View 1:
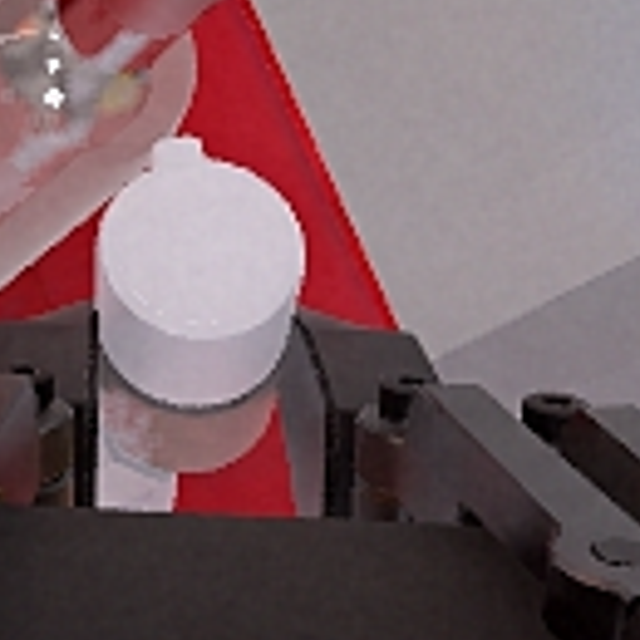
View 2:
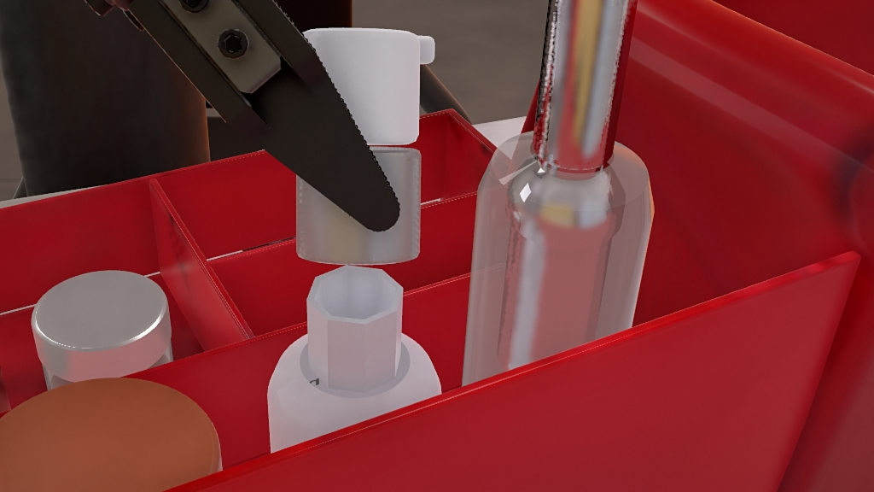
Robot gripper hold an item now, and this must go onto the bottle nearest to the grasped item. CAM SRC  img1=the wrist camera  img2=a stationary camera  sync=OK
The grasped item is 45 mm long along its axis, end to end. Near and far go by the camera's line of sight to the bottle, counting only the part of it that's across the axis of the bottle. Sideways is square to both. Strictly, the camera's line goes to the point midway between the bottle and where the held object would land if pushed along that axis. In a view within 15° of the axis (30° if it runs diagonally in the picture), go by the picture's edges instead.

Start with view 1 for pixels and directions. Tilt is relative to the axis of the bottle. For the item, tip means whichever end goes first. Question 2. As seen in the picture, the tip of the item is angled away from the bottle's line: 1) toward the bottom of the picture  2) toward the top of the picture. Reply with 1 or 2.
1
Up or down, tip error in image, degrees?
Down 16°
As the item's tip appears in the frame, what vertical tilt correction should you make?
Tip tilted up
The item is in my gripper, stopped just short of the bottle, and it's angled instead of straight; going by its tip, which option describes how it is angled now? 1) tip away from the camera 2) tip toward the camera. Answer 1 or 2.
1
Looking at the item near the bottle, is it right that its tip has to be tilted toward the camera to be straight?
Yes
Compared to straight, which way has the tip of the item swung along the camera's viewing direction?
Away from the camera
